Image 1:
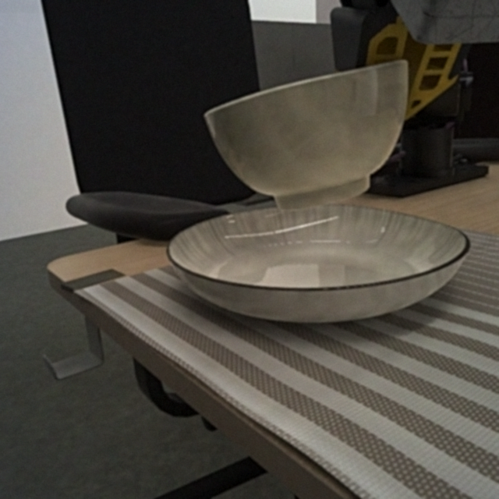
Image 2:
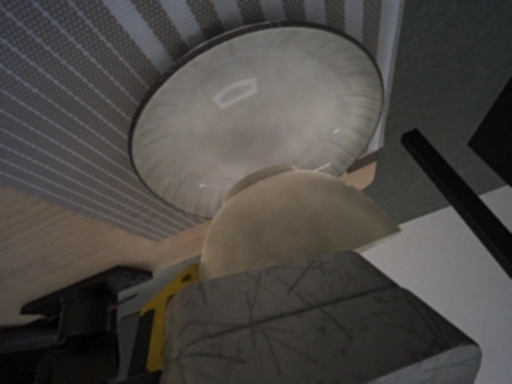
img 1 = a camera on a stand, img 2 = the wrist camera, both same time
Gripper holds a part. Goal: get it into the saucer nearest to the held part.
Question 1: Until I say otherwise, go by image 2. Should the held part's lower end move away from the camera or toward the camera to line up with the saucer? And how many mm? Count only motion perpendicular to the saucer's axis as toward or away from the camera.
Toward, 1 mm
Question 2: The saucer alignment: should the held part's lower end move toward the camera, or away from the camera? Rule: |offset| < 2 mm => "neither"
neither
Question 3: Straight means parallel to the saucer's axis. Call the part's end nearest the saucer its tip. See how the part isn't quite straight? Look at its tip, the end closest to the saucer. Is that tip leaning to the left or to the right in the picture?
Left
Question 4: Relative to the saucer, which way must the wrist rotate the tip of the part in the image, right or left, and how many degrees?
Right, 7 degrees
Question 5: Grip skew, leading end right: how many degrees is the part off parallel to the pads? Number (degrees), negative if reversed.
-10
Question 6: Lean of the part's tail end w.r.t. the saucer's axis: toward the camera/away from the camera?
Away
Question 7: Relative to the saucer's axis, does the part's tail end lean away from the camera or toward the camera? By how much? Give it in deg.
Away, 9°
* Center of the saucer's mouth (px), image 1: (312, 238)
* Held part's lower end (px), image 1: (322, 198)
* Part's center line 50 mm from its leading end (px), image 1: (306, 118)
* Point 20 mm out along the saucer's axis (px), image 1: (311, 206)
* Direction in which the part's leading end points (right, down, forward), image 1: [0.23, 0.95, 0.22]
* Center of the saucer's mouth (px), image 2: (264, 158)
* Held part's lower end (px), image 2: (260, 187)
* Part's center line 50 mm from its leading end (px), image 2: (292, 253)
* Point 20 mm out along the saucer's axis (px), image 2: (271, 178)
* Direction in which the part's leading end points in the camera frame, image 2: [-0.39, -0.83, 0.40]
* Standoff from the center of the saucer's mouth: 23 mm
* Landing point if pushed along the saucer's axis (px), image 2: (252, 163)
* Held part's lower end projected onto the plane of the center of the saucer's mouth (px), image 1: (323, 234)
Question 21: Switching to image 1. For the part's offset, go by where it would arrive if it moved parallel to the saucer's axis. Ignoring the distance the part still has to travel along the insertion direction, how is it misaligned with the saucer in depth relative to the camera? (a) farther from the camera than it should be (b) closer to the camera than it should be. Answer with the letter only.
a
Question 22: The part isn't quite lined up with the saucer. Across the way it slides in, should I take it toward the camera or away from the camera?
toward
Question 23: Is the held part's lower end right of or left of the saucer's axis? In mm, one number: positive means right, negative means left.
7
